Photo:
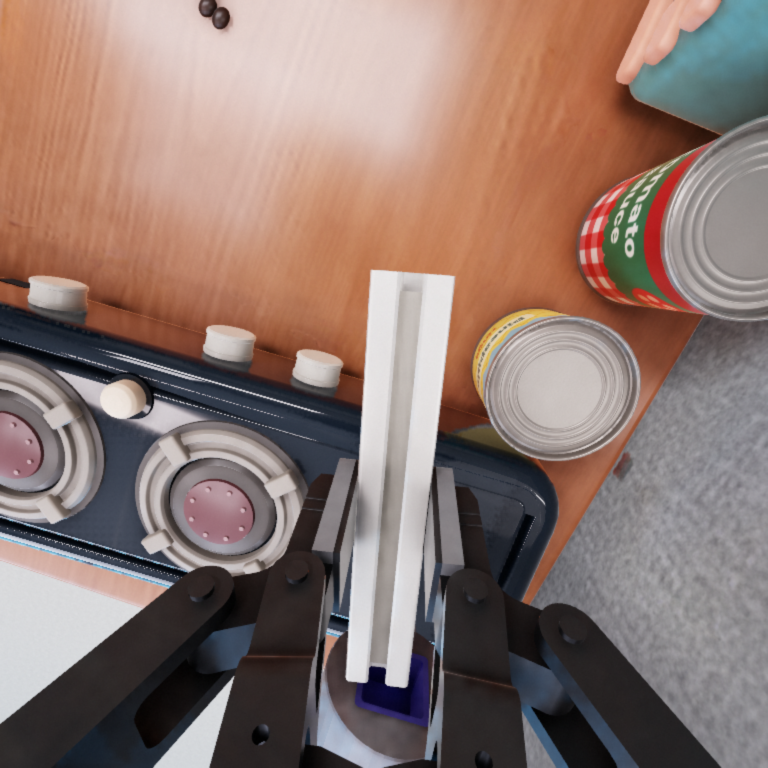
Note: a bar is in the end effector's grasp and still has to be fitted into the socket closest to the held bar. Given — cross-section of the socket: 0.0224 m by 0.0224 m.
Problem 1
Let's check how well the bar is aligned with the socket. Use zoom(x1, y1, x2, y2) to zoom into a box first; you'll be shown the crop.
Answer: zoom(210, 388, 590, 768)
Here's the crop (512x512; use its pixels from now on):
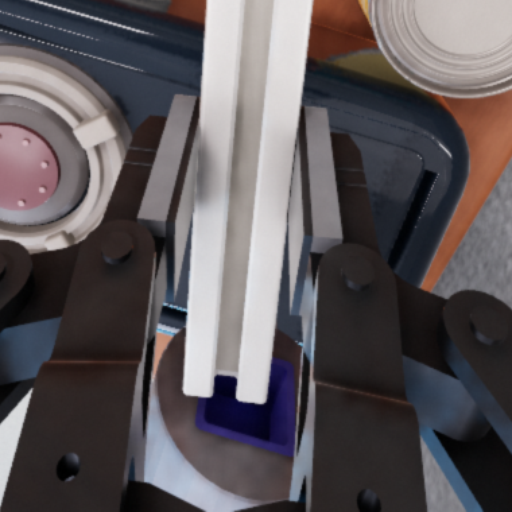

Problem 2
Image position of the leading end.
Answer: [227, 360]

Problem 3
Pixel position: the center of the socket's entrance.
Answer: [248, 392]

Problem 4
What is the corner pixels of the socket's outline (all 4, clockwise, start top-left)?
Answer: [213, 345], [287, 367], [287, 447], [203, 421]

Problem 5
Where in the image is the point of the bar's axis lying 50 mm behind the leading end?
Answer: [241, 199]

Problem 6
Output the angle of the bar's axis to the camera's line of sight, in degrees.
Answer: 41°

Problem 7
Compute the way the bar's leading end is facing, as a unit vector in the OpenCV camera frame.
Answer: [-0.07, 0.96, 0.27]

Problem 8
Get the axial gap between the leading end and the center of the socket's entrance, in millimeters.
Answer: 10.4 mm

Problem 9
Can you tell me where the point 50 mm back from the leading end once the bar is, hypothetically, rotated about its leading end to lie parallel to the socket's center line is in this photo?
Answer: [281, 205]

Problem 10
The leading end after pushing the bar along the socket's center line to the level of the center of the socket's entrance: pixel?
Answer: [217, 389]

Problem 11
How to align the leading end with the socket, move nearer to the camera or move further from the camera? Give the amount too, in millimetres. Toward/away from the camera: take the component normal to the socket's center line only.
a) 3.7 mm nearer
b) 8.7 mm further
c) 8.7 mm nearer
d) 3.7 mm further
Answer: d

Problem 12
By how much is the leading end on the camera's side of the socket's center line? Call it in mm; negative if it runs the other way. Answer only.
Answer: +3.7

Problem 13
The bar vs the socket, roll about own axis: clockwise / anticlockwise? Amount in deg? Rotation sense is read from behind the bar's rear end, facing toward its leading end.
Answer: Anticlockwise, 1°

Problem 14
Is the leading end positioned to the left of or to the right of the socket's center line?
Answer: Left

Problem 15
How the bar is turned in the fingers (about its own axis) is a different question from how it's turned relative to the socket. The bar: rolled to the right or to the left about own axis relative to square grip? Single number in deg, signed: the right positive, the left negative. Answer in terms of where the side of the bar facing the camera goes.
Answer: 0

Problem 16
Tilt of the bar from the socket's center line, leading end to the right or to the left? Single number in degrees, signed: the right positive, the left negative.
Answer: +11

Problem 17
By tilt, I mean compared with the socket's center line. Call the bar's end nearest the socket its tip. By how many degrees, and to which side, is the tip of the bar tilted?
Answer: 11° to the right
